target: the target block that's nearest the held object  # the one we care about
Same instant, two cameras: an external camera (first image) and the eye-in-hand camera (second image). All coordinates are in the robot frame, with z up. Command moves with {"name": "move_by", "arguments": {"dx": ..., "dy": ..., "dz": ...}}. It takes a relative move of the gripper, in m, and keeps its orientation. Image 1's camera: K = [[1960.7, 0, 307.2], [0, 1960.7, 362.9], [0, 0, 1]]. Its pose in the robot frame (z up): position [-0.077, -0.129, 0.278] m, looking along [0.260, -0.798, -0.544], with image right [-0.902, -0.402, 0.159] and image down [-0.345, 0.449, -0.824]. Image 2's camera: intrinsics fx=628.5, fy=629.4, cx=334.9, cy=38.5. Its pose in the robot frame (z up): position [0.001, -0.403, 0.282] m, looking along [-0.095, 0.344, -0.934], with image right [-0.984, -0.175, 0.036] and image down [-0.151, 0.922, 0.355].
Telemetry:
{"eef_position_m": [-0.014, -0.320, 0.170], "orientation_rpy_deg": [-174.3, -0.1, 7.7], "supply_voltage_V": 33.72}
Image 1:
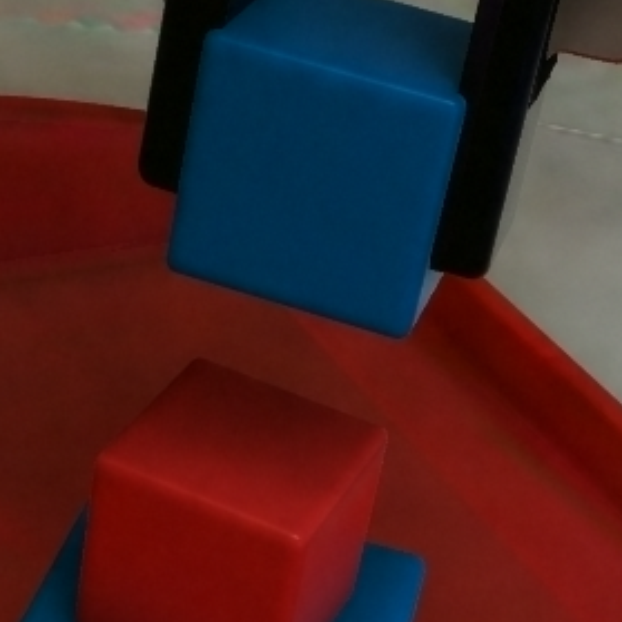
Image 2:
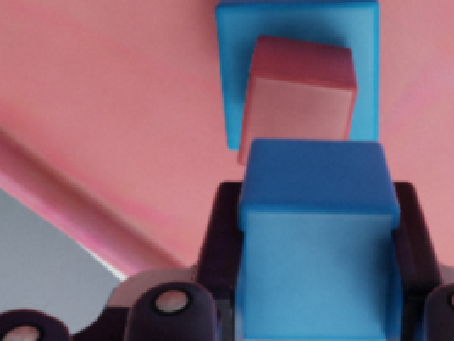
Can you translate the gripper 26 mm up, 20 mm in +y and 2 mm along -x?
{"name": "move_by", "arguments": {"dx": -0.002, "dy": 0.020, "dz": 0.026}}

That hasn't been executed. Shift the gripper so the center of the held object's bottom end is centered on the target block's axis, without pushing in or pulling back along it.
{"name": "move_by", "arguments": {"dx": 0.005, "dy": -0.001, "dz": 0.000}}
